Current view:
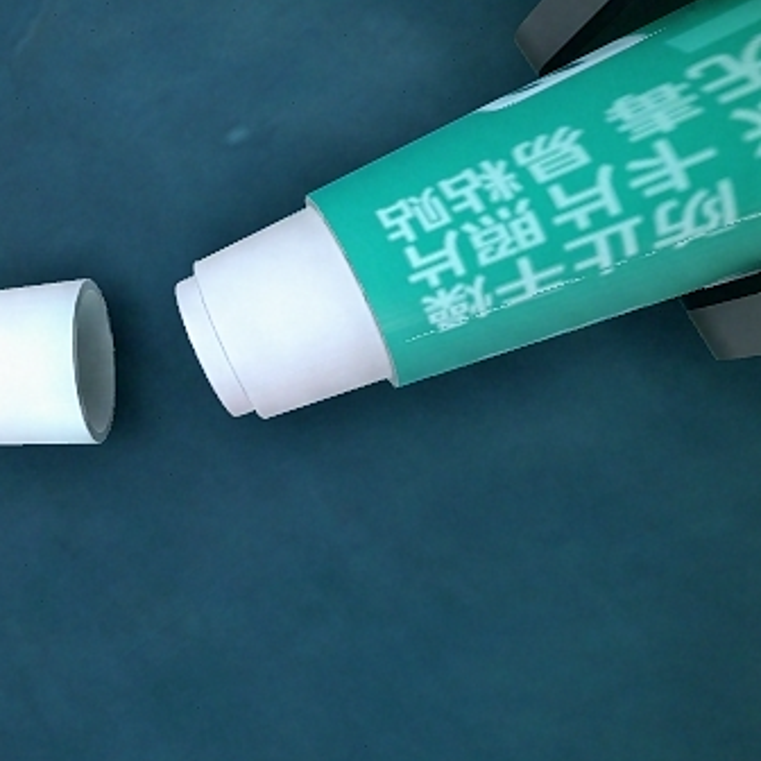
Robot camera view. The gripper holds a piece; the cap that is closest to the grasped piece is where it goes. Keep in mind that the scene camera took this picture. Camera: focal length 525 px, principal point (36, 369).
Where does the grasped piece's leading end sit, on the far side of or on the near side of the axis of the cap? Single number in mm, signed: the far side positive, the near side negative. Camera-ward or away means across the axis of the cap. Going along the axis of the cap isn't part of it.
-7.4
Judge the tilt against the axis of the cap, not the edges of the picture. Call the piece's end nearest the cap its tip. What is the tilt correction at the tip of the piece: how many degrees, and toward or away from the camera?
6° toward the camera
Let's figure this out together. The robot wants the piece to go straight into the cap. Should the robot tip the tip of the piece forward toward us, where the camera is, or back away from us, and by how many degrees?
Forward toward us, 6 degrees.
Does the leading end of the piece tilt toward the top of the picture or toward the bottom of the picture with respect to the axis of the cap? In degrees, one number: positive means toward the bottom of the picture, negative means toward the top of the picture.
19
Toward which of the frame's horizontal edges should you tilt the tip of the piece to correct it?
Toward the top edge
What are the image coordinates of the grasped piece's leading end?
(206, 349)
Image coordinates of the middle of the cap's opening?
(97, 360)
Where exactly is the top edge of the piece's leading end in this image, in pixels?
(178, 284)
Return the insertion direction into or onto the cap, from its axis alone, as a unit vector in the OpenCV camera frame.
[-0.93, 0.06, 0.36]
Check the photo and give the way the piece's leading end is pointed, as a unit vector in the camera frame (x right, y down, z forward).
[-0.82, 0.38, 0.43]
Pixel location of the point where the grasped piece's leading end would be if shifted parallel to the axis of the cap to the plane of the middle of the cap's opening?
(84, 358)
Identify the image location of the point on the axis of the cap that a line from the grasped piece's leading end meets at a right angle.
(209, 352)
